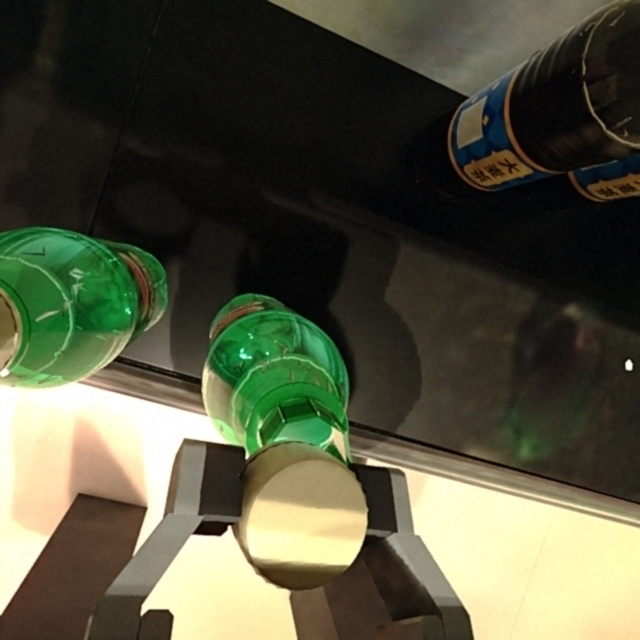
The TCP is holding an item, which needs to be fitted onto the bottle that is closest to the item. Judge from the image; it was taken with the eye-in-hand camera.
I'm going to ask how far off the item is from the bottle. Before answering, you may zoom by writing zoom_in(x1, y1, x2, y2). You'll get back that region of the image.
zoom_in(160, 350, 420, 610)
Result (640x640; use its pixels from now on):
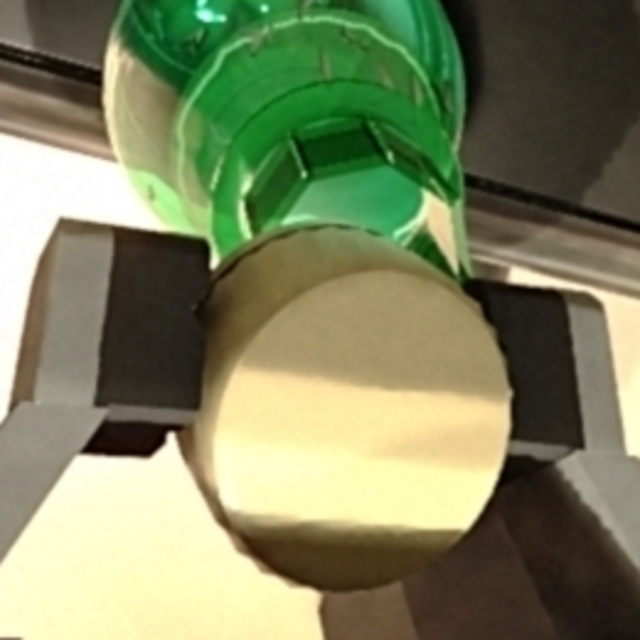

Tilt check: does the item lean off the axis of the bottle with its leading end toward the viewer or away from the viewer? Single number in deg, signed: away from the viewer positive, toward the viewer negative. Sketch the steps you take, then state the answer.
Leading end at (311,366)
10 mm back along its center line: (340,397)
If it were straight, that would be at (325,416)
The difference has a component of 10.1 px toward the viewer
At about 9.54 px/mm, that's 10.1 / 9.54 = 1.1 mm
Its back end leans asin(1.1 / 10) = 6° that way, so its leading end points away from the viewer
Answer: +6

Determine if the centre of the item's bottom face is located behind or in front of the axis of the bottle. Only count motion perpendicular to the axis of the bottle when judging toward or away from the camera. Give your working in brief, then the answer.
Leading end at (311,366), bottle at (363,262)
Gap along the axis ≈ 7.4 mm
Pushed straight on, it lands at (302,333)
Its miss has a component of 43.5 px away from the viewer
Scale that way ≈ 8.41 px/mm
Offset = 43.5 / 8.41 = 5.2 mm
Answer: behind

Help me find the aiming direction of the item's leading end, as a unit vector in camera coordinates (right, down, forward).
[-0.34, 0.05, 0.94]

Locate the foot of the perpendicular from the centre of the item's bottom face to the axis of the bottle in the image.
(375,290)
